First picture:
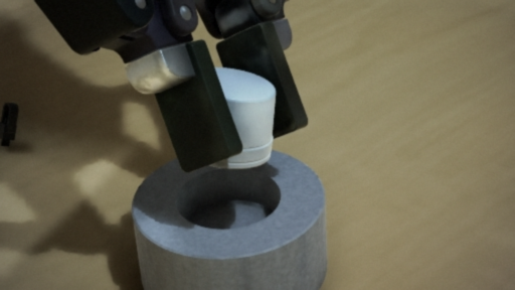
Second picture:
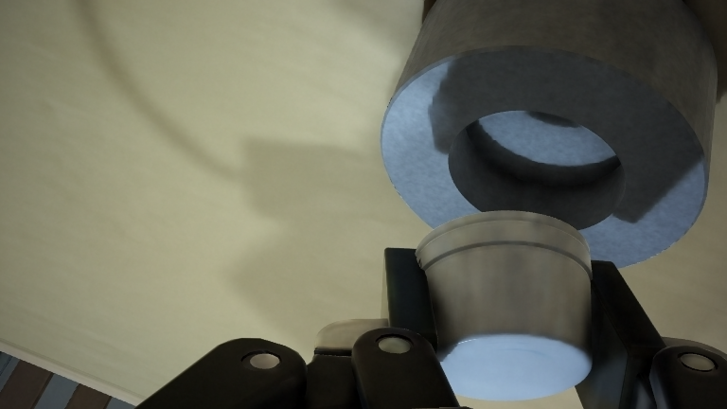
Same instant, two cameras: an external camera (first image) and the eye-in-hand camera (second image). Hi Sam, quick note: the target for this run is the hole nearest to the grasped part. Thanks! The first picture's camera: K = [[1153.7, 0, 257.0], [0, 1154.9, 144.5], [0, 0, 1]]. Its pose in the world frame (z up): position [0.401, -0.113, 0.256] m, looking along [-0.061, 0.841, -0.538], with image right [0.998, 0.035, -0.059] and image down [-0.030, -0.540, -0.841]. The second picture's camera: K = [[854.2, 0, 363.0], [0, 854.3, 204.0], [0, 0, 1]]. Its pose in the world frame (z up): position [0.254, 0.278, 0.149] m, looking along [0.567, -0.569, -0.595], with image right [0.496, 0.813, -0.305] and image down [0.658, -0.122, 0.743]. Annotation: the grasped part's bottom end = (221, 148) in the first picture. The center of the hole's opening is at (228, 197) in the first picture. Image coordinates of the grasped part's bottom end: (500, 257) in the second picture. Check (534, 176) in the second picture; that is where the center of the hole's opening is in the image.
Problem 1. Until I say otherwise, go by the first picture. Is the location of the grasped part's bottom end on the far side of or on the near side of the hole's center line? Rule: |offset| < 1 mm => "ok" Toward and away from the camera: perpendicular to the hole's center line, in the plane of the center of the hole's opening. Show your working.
The first picture: leading end at (221, 148), hole at (228, 197)
The second picture: leading end at (500, 257), hole at (534, 176)
Let g be the gap along the axis, d the offset away from the first picture's camera, and s the offset to the right in the first picture
s ≈ -0.9 mm
In the first picture it looks 16.3 mm out along the axis: 0.82 g + 0.57 d = 16.3
In the second picture it looks 16.4 mm out along the axis: 0.74 g - 0.41 d + 0.52 s = 16.4
Solving: g = 21.5 mm, d = -2.3 mm
Final answer: near side
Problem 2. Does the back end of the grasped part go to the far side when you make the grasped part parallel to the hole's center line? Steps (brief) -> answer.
If it were straight, the grasped part would be seen about 57° from end-on
It's seen about 67° from end-on
Its back end leans 67 - 57 = 10° to the far side, so its leading end points to the near side
Final answer: no
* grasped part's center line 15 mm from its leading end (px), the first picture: (227, 106)
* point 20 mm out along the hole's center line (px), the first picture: (223, 148)
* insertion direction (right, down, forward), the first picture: [0.06, 0.84, 0.54]
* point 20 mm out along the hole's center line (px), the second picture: (514, 252)
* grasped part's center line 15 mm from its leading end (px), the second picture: (504, 328)
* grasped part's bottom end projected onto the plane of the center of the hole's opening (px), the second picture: (522, 175)
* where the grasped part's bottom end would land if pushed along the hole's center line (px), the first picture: (225, 201)
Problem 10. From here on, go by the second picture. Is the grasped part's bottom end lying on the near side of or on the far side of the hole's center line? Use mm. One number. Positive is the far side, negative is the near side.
0.7
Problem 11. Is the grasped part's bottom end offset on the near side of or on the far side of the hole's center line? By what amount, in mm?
0.7 mm to the far side
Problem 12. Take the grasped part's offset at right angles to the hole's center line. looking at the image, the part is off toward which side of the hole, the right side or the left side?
the left side
